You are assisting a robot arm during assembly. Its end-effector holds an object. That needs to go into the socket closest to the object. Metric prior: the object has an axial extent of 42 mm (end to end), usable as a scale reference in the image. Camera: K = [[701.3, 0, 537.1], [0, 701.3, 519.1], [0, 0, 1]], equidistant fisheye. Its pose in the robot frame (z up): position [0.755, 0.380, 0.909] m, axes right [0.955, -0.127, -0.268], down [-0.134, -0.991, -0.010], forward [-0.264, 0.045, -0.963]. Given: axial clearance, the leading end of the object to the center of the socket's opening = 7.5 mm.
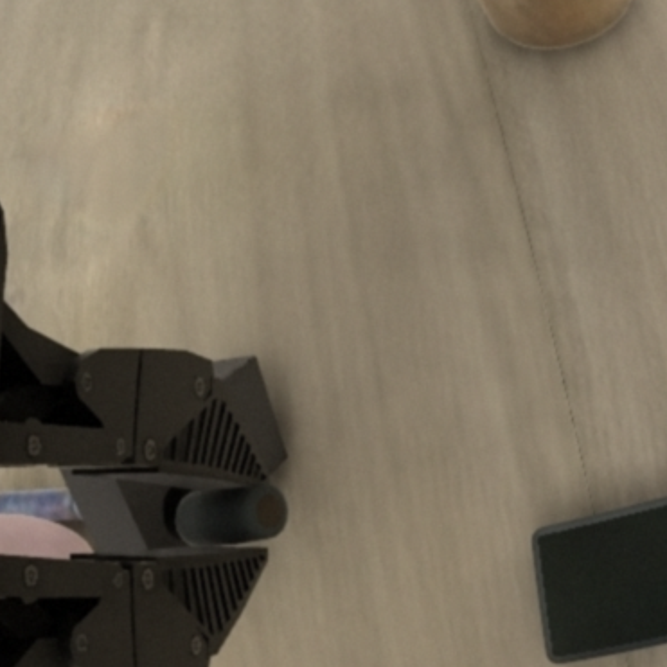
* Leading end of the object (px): [197, 519]
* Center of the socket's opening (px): [182, 510]
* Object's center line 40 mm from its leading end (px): [269, 518]
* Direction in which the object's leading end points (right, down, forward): [-0.86, 0.00, 0.51]
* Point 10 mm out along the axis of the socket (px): [203, 511]
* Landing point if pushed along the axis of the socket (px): [181, 518]
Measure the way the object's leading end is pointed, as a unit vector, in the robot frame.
[-0.96, 0.13, -0.26]
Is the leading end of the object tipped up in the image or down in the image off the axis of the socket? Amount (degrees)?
Down, 1°
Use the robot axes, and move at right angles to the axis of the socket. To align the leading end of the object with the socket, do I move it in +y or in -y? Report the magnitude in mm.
+y, 2.6 mm
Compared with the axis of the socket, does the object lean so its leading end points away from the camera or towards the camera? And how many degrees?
Away, 15°
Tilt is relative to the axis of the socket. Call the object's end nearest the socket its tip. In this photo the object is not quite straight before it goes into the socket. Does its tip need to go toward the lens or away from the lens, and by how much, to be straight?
Toward the lens, 15°
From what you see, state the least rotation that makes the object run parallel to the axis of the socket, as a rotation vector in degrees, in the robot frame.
[2, 15, -1]
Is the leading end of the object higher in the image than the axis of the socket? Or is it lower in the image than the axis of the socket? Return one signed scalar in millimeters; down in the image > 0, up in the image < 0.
2.6
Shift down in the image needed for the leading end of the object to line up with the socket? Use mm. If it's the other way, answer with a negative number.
-2.6
